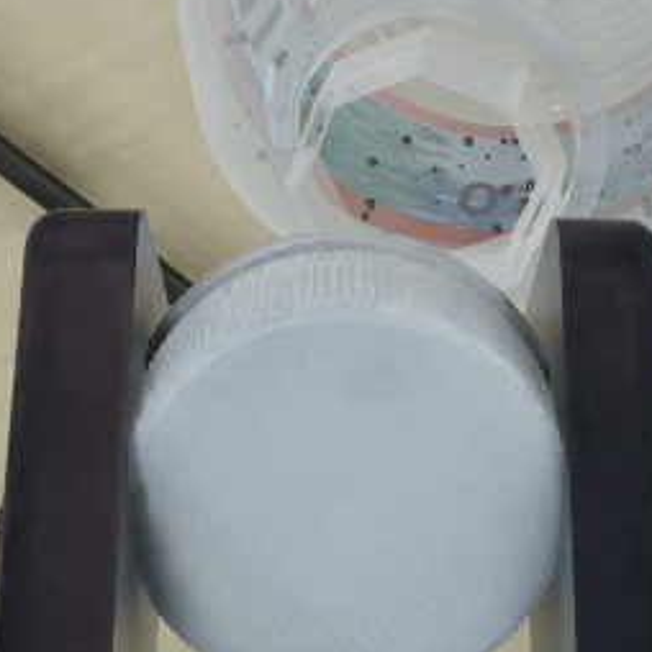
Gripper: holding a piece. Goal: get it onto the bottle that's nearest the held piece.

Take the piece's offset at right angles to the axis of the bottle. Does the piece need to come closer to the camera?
Yes.
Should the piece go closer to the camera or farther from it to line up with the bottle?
Closer
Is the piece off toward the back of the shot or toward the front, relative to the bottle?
Toward the back
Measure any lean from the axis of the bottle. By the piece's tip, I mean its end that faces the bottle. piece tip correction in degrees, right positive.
7
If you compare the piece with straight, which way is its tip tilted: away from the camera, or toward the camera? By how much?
Away from the camera, 11 degrees
